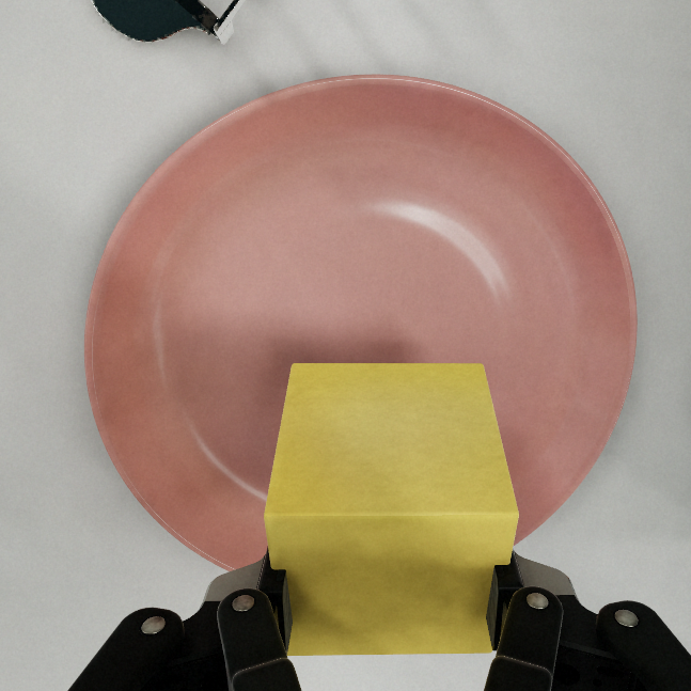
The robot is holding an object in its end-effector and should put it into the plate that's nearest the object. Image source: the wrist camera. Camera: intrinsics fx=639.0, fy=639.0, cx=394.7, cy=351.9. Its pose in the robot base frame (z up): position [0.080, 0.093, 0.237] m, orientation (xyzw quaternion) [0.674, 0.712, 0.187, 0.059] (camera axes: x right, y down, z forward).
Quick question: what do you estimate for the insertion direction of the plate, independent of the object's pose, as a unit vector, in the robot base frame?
[0.00, 0.00, -1.00]
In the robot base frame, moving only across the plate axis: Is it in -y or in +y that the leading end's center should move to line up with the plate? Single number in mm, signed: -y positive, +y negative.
0.4
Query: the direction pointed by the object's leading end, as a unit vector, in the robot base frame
[-0.25, 0.12, -0.96]
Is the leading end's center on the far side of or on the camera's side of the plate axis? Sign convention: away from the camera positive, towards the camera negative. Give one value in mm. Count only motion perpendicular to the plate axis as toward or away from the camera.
12.6
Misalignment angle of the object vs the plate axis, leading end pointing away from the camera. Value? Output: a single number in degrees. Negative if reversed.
-11
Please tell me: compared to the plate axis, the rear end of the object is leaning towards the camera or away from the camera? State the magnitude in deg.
11° away
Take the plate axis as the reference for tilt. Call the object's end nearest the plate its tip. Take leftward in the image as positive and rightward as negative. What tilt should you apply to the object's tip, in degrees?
12°
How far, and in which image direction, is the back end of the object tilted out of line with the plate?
12° to the left
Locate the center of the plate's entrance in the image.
(380, 374)
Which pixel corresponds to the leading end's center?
(386, 432)
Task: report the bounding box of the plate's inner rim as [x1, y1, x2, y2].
[95, 84, 630, 591]
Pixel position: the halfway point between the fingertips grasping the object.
(388, 520)
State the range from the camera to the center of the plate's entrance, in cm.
22.9 cm
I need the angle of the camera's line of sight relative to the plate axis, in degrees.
24
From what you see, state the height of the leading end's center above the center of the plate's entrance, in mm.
18.9
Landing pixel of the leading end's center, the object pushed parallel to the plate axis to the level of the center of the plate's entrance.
(378, 408)
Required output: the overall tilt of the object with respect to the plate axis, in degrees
16
